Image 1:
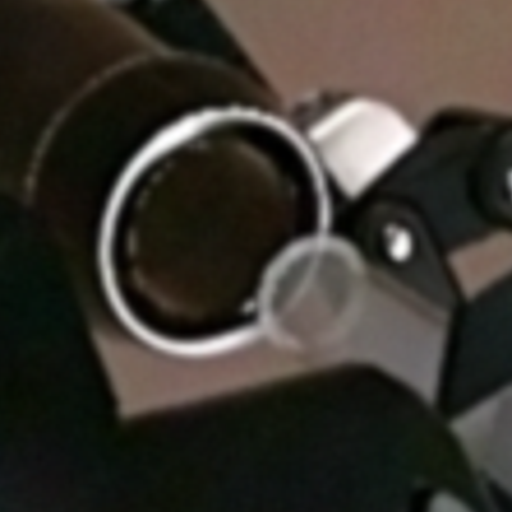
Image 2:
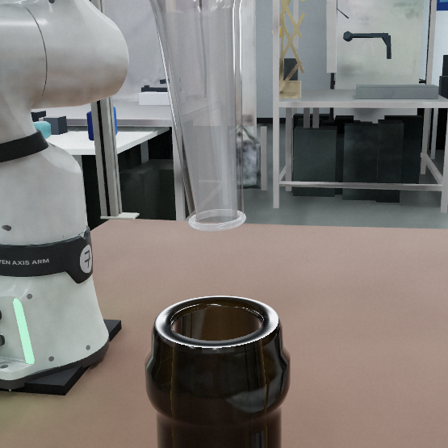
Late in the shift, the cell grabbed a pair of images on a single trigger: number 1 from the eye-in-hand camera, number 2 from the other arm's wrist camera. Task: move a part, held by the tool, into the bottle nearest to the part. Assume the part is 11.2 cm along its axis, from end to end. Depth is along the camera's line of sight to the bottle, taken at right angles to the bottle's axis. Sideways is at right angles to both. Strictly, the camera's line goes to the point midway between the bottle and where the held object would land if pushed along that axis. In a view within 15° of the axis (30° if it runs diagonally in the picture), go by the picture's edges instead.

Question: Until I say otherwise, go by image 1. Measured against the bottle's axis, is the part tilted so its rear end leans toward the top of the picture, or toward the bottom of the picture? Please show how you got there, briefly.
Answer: Leading end at (309, 291)
20 mm back along its center line: (395, 369)
If it were straight, that would be at (401, 356)
The difference has a component of 14.5 px toward the bottom of the picture
At about 10.75 px/mm, that's 14.5 / 10.75 = 1.3 mm
Its rear end leans asin(1.3 / 20) = 4° that way, so its leading end points toward the top of the picture
Final answer: Down
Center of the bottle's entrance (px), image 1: (216, 232)
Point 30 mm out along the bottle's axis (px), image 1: (337, 319)
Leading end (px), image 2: (217, 223)
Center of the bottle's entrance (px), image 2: (217, 319)
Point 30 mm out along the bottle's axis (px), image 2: (213, 187)
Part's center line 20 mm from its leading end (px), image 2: (208, 129)
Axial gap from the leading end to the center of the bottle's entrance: 22.3 mm
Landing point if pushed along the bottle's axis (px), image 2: (220, 319)
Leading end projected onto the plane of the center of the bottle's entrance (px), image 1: (221, 228)
